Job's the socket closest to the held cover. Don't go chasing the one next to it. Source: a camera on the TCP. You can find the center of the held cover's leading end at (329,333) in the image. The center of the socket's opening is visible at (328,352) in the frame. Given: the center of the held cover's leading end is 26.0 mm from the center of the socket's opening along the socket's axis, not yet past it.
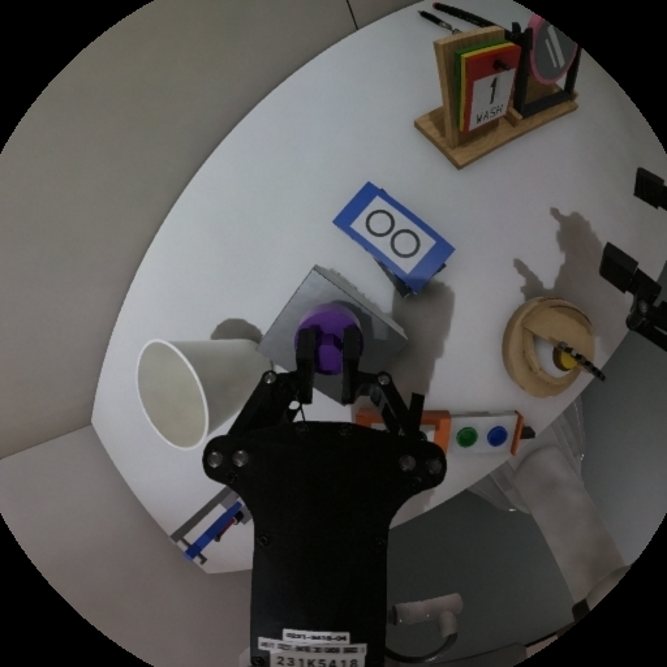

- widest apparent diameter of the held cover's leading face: 62 px
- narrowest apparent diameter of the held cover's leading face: 58 px
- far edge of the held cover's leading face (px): (327,360)
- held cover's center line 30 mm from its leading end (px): (328,355)
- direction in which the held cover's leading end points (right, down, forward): [0.01, -0.38, 0.93]
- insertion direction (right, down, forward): [0.02, -0.39, 0.92]
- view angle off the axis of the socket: 27 deg
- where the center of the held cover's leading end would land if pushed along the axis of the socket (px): (330,318)
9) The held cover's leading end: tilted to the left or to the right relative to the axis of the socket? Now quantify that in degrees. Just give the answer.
0 deg
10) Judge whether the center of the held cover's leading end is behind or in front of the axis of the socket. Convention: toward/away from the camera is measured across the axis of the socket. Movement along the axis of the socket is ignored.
in front
